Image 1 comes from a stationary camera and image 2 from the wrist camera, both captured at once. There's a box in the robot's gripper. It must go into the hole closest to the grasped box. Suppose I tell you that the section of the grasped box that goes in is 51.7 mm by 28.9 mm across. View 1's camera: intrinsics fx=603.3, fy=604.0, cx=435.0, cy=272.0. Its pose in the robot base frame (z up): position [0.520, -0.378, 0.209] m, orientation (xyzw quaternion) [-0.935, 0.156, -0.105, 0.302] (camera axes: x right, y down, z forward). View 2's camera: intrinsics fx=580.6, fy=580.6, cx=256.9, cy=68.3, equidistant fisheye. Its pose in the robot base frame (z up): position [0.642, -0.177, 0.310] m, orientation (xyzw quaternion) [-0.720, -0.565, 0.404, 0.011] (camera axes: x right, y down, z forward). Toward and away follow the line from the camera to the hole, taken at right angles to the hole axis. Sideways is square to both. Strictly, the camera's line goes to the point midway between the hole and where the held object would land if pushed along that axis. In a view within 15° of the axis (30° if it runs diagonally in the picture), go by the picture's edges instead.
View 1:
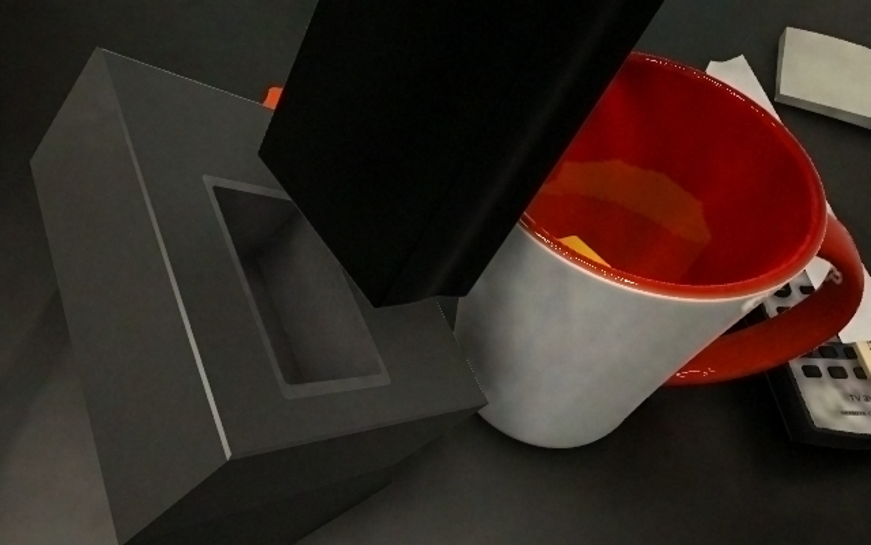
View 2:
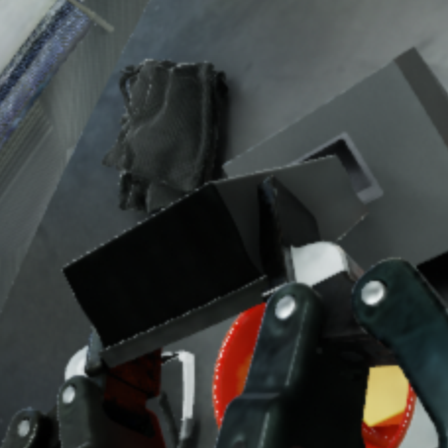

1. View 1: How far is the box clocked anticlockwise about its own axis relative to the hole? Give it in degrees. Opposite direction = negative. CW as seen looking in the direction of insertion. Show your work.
Across its leading end, its midline runs from [304, 161] to [424, 305]
Matched to the hole, that would run from [306, 161] to [422, 305]
So it's rolled about 1° anticlockwise
Answer: 1
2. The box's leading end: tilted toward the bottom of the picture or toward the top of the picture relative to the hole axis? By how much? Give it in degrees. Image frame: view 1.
16° down
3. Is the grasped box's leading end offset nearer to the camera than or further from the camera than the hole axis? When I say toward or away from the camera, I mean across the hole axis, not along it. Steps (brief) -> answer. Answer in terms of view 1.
View 1: leading end at [359, 227], hole at [298, 280]
View 2: leading end at [302, 211], hole at [314, 190]
Let g be the gap along the axis, d the offset away from view 1's camera, and s the offset downward in view 1
s ≈ 0.7 mm
In view 1 it looks 18.1 mm out along the axis: 0.8 g + 0.61 d = 18.1
In view 2 it looks 3.3 mm across the axis (down is positive): 0.93 d + 0.36 s = 3.3
Solving: g = 20.1 mm, d = 3.3 mm
Answer: Further
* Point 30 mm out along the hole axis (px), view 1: [379, 202]
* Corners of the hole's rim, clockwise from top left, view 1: [210, 184], [307, 204], [383, 374], [286, 385]
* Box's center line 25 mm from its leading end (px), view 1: [408, 132]
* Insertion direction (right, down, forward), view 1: [-0.69, 0.57, 0.46]
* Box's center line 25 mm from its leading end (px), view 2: [285, 220]
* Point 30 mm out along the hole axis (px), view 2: [287, 214]
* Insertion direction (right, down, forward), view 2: [0.46, -0.16, 0.87]
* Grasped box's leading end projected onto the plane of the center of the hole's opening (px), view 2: [320, 194]
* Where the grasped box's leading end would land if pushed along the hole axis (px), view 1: [306, 277]
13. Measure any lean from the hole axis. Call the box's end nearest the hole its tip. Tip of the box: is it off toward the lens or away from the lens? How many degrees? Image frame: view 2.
Away from the lens, 15°
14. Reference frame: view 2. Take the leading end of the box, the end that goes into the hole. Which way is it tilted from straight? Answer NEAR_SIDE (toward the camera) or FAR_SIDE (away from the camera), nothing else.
FAR_SIDE
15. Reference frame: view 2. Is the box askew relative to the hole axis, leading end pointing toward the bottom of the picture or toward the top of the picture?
Down
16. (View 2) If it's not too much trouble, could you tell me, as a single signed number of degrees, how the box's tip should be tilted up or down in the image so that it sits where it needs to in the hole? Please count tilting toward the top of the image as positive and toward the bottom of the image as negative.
+5°
